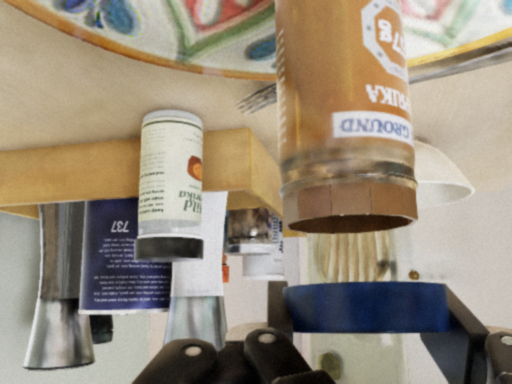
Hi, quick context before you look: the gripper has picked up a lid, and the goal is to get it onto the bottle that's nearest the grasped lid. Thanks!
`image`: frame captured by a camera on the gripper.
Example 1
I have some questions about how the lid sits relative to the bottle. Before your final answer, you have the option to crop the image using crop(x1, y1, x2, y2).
crop(170, 104, 450, 384)
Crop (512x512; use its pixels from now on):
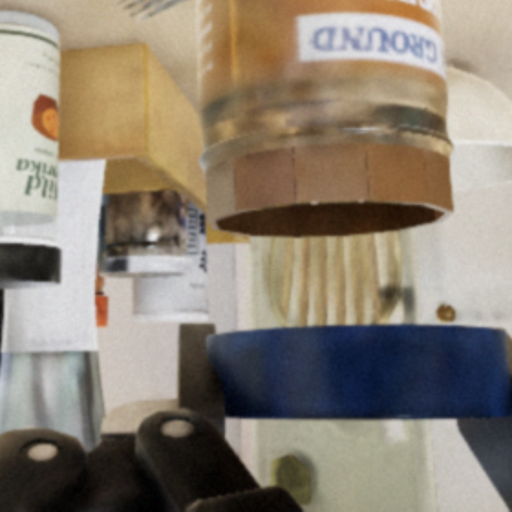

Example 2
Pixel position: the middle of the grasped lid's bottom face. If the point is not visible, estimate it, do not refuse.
[350, 335]

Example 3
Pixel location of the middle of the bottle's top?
[326, 223]

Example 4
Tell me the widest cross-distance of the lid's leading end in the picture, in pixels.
299

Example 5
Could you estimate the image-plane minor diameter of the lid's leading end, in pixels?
19

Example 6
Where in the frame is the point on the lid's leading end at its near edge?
[351, 324]

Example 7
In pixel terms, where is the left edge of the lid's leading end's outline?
[207, 338]

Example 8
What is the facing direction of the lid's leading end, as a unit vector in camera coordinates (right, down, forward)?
[-0.01, -0.96, 0.26]

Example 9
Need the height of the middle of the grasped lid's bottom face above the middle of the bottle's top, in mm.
20.5

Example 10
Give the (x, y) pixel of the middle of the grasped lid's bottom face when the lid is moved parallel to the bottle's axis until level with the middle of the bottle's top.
[343, 219]

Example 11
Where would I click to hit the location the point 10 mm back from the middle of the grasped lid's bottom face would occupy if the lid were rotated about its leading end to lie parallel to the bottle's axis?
[354, 394]

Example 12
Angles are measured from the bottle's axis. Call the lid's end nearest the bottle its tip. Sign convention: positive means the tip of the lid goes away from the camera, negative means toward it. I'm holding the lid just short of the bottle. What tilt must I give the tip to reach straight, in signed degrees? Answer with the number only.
-3

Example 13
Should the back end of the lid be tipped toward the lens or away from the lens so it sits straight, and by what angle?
Away from the lens, 3°

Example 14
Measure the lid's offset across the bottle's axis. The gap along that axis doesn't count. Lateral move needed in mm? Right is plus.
-3.1 mm

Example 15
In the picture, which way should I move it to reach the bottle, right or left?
left

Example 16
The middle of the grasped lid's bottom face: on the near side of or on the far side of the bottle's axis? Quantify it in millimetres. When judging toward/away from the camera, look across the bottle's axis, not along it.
Can't tell exactly from this view: somewhere between 11.0 mm to the near side and 0.0 mm. I'd look again from closer, or from another side.

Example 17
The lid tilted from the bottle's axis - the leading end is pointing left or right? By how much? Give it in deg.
0°

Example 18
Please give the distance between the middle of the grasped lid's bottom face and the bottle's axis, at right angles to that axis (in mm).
5.0
